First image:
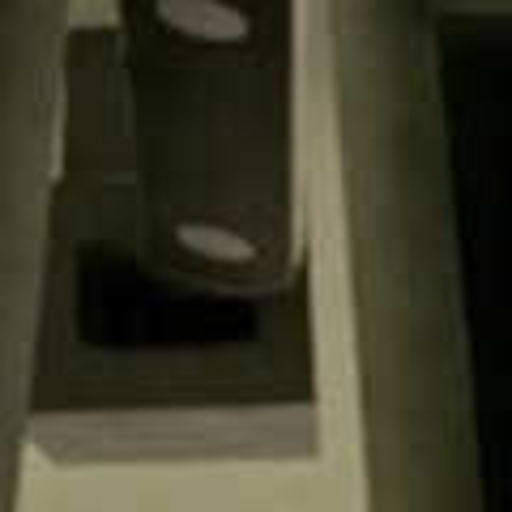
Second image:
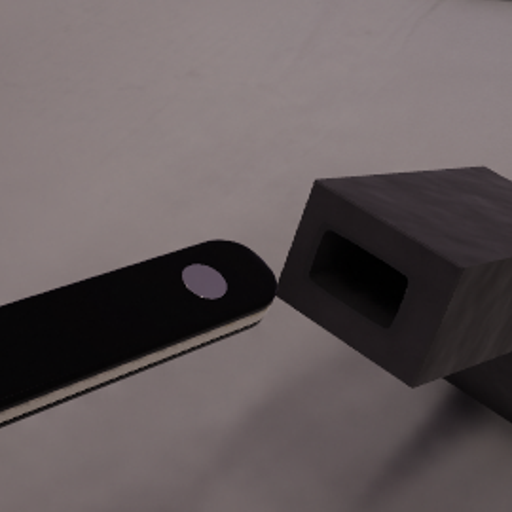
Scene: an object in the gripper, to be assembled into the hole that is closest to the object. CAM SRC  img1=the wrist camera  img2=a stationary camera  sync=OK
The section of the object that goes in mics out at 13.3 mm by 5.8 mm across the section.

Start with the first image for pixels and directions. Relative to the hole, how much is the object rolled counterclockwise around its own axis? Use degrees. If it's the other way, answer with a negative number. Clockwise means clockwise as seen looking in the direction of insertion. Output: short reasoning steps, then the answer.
Across its leading end, its midline runs from [178, 247] to [272, 269]
Matched to the hole, that would run from [177, 259] to [273, 256]
So it's rolled about 15° clockwise
So: -15
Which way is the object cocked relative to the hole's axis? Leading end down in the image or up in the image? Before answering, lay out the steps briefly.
Leading end at [225, 258]
50 mm back along its center line: [215, 28]
If it were straight, that would be at [200, 148]
The difference has a component of 121.4 px up in the image
At about 14.44 px/mm, that's 121.4 / 14.44 = 8.4 mm
Its back end leans asin(8.4 / 50) = 10° that way, so its leading end points down in the image
So: Down
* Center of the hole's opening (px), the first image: [166, 291]
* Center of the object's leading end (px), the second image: [261, 273]
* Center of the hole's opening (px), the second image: [357, 278]
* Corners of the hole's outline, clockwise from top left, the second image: [326, 226], [411, 278], [389, 332], [306, 278]
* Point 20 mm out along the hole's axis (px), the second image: [275, 295]
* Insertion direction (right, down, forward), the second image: [0.60, -0.11, 0.79]
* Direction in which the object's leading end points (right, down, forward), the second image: [0.67, -0.24, 0.71]
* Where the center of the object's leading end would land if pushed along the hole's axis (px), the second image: [326, 261]
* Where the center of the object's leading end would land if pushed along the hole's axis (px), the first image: [231, 285]
